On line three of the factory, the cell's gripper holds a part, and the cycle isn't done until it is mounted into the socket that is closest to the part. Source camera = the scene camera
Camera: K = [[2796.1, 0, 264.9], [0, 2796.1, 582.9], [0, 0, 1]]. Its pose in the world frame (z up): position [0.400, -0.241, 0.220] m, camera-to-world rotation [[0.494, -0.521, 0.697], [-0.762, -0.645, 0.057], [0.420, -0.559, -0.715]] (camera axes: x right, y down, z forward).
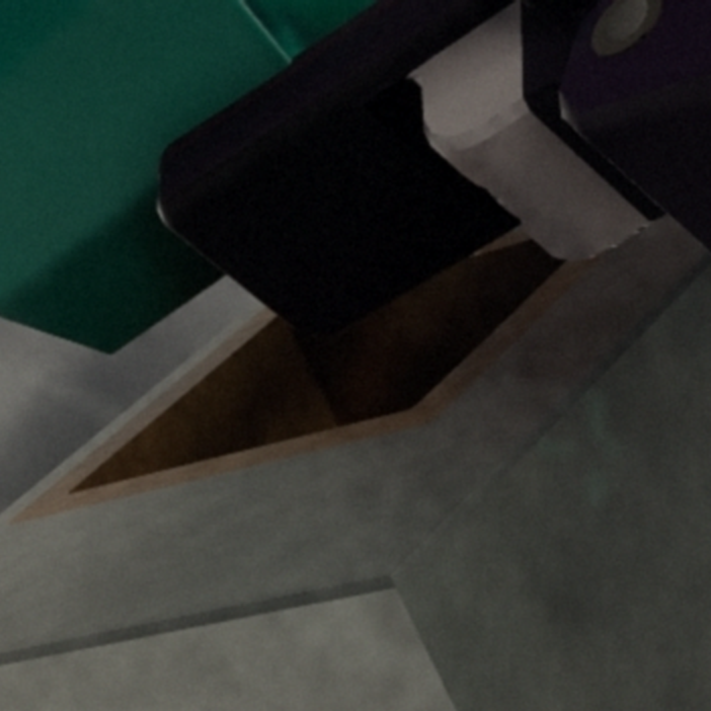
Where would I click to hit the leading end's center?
(290, 218)
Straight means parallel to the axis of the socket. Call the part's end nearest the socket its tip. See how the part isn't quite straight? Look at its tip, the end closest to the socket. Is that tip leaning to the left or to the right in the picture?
Right
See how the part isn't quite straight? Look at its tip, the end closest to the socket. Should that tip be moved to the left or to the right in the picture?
Left
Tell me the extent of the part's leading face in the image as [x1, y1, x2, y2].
[101, 65, 485, 365]
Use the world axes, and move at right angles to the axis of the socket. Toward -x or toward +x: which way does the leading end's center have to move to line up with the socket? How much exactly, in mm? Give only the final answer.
+x, 0.1 mm
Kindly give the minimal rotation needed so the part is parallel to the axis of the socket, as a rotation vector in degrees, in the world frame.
[12, 2, -4]
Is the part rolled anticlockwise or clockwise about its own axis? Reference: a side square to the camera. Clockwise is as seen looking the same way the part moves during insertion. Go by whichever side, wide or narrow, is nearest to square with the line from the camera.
Clockwise
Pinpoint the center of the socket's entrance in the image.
(339, 355)
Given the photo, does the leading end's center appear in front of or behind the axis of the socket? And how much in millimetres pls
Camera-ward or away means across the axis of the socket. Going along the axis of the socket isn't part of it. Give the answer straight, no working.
In front, 1.3 mm
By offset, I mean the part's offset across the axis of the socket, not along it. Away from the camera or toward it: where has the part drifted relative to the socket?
Toward it
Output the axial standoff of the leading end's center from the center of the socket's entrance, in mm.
13.8 mm
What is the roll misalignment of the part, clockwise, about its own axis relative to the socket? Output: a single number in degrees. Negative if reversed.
-11
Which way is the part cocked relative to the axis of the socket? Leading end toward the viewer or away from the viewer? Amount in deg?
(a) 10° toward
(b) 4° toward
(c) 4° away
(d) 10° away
b
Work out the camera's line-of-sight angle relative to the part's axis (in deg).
84°
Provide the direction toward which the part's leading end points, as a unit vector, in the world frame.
[0.05, -0.95, -0.31]
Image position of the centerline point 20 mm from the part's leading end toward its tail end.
(151, 41)
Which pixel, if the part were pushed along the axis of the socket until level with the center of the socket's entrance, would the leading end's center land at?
(355, 351)
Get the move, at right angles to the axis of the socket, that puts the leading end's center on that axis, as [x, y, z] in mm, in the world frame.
[0.1, 1.0, -1.7]
